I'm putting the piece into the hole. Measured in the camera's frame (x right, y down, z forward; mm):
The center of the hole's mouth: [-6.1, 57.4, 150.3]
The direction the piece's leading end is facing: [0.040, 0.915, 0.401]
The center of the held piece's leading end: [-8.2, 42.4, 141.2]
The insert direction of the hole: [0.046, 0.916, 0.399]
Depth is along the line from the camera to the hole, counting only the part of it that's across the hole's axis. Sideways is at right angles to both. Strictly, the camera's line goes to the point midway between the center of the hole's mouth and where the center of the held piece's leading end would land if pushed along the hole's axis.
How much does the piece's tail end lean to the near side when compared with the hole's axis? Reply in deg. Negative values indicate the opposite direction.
+0.2

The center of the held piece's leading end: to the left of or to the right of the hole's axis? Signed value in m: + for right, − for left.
-0.002

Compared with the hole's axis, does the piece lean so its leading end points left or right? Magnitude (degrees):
left, 0.3°

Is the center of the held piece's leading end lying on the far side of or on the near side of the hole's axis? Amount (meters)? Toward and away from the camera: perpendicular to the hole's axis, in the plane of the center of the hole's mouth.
near side, 0.002 m
